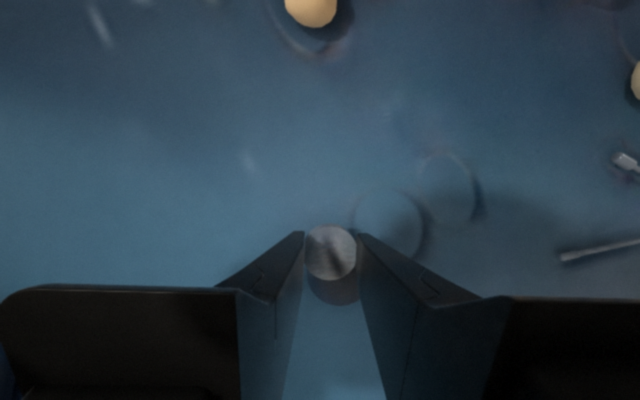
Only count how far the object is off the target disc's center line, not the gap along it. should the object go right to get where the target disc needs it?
yes
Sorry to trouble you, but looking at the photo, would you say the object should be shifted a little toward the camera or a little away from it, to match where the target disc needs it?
away
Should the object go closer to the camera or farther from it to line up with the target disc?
Farther
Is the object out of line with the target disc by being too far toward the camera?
Yes
